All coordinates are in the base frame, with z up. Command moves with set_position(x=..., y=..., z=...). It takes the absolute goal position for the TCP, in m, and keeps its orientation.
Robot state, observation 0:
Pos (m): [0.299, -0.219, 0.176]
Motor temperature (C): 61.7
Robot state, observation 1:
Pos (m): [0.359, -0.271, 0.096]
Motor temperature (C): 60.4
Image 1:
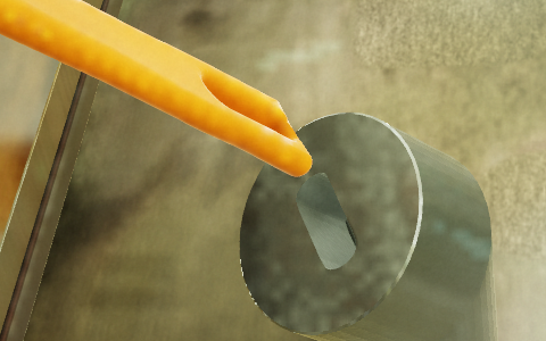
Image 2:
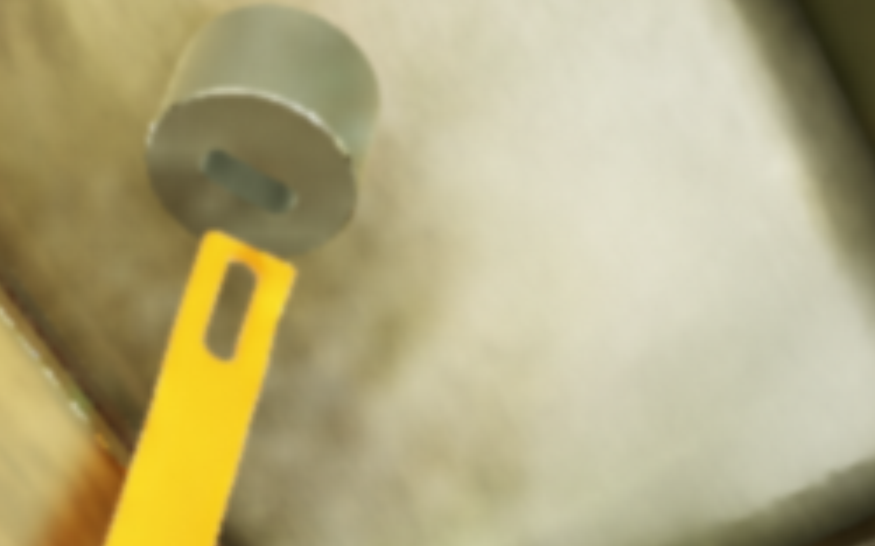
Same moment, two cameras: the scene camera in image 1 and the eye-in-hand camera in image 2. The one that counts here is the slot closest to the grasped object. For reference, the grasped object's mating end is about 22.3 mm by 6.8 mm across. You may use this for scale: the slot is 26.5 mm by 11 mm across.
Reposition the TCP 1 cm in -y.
set_position(x=0.359, y=-0.281, z=0.096)

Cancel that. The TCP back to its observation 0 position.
set_position(x=0.299, y=-0.219, z=0.176)
